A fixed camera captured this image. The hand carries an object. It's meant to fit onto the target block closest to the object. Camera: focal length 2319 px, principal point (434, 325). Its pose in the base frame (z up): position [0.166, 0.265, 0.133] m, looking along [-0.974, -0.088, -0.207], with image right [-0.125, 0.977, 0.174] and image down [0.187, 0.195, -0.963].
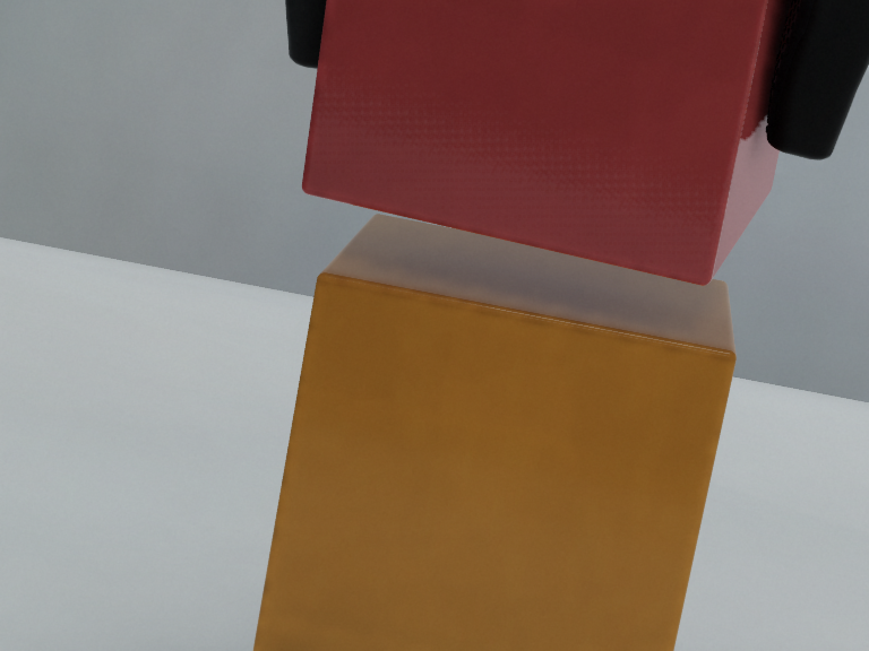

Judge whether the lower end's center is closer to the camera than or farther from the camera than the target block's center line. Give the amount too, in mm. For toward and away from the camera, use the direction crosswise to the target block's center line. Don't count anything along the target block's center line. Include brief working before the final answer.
Lower end at (550, 194), target block at (539, 276)
Gap along the axis ≈ 8.4 mm
Pushed straight on, it lands at (535, 274)
Its miss has a component of 0.7 px farther from the camera
Scale that way ≈ 1.75 px/mm
Offset = 0.7 / 1.75 = 0.4 mm
=> 0.4 mm farther
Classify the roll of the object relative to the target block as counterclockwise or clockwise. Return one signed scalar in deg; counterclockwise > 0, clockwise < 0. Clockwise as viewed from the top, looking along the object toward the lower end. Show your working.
Across its lower end, its midline runs from (364, 152) to (743, 238)
Matched to the target block, that would run from (356, 159) to (745, 230)
So it's rolled about 9° clockwise
=> -9
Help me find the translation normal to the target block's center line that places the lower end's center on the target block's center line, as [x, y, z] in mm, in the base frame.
[0.4, 0.5, 0.0]
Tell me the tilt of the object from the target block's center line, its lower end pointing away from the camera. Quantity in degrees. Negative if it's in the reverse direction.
7
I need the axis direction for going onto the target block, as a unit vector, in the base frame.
[0.00, 0.00, -1.00]
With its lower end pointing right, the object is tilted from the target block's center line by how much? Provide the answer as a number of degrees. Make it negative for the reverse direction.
1
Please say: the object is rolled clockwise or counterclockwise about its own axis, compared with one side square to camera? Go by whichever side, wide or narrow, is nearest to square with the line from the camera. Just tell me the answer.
Clockwise
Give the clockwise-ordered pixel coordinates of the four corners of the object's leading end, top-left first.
(298, 196), (419, 115), (772, 193), (708, 291)
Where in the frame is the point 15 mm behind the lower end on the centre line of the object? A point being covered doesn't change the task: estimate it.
(575, 51)
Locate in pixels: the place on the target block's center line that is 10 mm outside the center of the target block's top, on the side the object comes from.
(557, 180)
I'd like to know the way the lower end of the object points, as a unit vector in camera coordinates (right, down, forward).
[-0.15, 0.93, 0.33]
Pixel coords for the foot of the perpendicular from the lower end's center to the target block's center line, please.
(554, 196)
